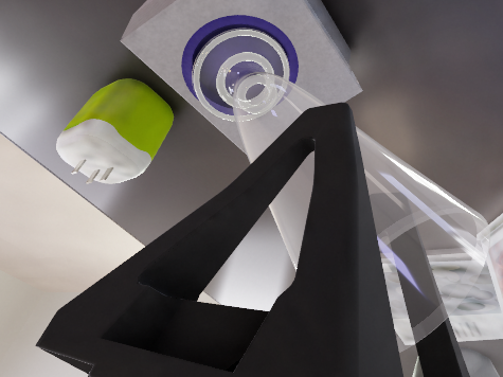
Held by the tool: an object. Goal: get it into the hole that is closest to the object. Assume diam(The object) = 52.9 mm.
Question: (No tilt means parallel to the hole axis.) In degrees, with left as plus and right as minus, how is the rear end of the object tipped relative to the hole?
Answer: -14°
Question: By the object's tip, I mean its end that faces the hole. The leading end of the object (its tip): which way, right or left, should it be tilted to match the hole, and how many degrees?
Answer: Right, 14°
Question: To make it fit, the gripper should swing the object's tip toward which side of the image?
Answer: Right
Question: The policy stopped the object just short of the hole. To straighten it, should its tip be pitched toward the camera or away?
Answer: Its tip should be pitched toward the camera.
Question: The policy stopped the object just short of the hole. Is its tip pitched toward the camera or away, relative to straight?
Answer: Its tip is pitched away from the camera.
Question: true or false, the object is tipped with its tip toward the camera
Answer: false
